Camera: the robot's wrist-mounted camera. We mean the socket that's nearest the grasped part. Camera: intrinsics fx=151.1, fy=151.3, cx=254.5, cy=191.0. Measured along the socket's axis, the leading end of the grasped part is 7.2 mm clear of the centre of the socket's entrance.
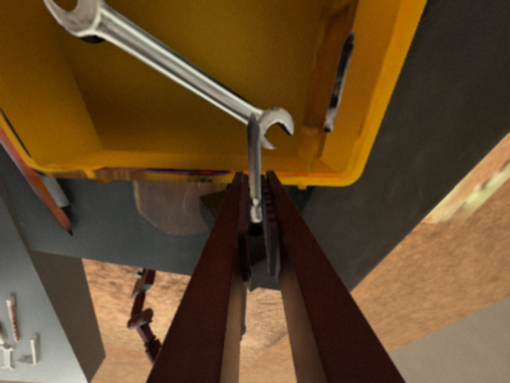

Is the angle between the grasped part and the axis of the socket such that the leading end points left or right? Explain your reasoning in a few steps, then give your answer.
Leading end at (256, 220)
50 mm back along its center line: (252, 120)
If it were straight, that would be at (261, 118)
The difference has a component of 9.1 px left
At about 2.33 px/mm, that's 9.1 / 2.33 = 3.9 mm
Its rear end leans asin(3.9 / 50) = 4° that way, so its leading end points right
Final answer: right
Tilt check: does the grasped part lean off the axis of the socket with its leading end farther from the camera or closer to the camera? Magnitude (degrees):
11° closer
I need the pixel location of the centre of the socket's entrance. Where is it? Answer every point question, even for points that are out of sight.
(254, 230)
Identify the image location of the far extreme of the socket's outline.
(255, 224)
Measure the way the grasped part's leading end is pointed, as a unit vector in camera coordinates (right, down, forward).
[0.04, 0.96, 0.27]
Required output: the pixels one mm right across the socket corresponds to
1.8
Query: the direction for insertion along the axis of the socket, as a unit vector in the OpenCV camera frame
[-0.04, 0.89, 0.45]
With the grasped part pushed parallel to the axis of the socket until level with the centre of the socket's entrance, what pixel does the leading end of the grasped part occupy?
(256, 230)
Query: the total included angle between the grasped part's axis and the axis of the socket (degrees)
12
